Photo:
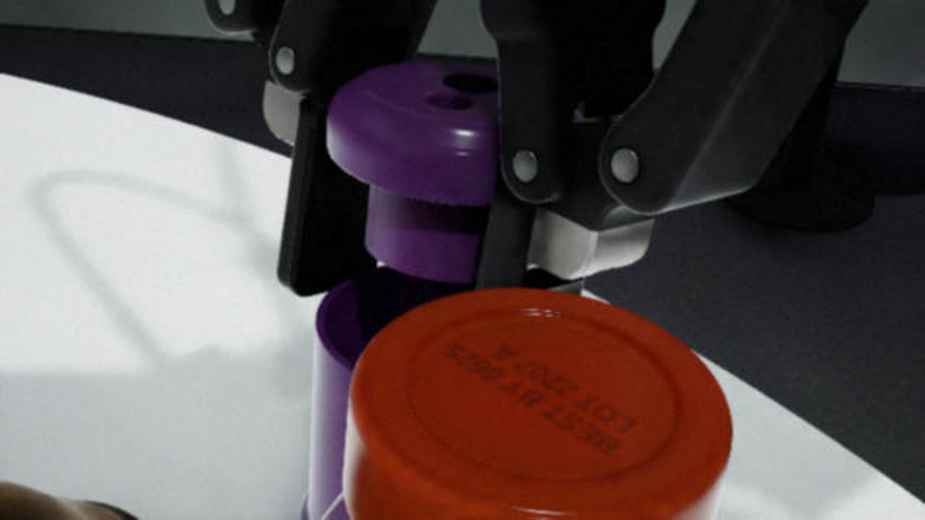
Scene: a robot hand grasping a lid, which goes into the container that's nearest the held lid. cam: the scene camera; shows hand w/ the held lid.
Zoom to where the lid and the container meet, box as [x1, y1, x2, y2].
[230, 10, 640, 420]
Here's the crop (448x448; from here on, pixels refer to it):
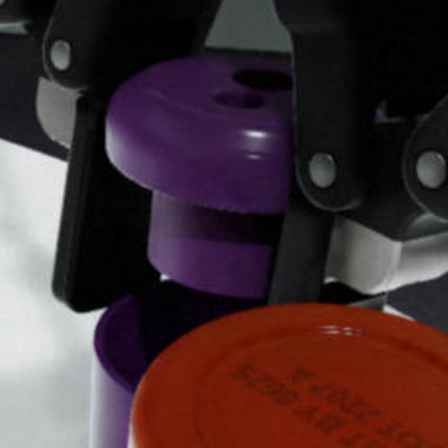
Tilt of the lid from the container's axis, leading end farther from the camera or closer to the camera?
Closer
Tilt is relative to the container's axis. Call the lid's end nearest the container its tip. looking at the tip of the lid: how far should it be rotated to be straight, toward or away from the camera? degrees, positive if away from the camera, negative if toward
+8°
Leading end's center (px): (234, 259)
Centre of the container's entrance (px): (217, 341)
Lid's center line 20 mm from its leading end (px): (247, 147)
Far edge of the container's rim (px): (223, 279)
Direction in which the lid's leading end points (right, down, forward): [-0.11, 0.91, 0.41]
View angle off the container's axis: 55°
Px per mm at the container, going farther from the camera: 3.3
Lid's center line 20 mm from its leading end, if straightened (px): (244, 154)
